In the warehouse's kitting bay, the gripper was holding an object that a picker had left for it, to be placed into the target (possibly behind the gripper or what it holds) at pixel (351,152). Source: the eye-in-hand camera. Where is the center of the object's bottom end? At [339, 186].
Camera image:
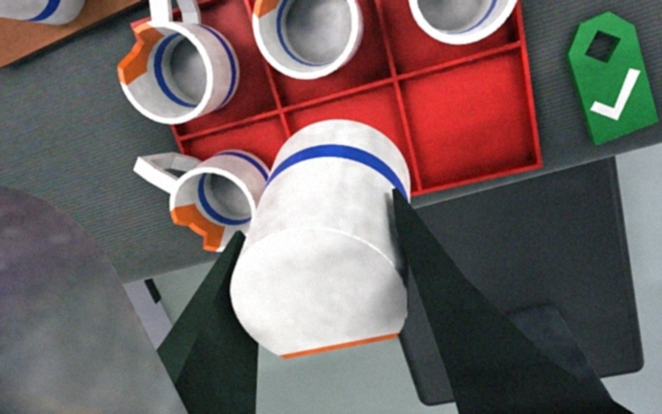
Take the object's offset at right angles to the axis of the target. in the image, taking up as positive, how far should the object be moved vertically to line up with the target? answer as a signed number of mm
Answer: -19.1 mm
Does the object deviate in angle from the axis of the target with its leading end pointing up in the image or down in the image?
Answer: Up
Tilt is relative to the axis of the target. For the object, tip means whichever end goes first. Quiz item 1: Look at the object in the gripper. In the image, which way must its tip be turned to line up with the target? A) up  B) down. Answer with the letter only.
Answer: B
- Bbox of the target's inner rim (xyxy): [282, 81, 418, 214]
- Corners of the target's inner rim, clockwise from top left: [282, 112], [393, 81], [418, 191], [314, 214]
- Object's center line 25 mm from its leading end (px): [333, 220]
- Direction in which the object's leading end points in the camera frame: [0.10, -0.48, 0.87]
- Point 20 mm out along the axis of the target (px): [349, 159]
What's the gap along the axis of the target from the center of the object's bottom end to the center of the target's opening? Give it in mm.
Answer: Unclear from nearly end-on: probably 113 to 145 mm. A look from the side would help.
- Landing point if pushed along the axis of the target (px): [361, 124]
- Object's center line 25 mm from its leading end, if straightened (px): [331, 209]
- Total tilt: 8.5 degrees
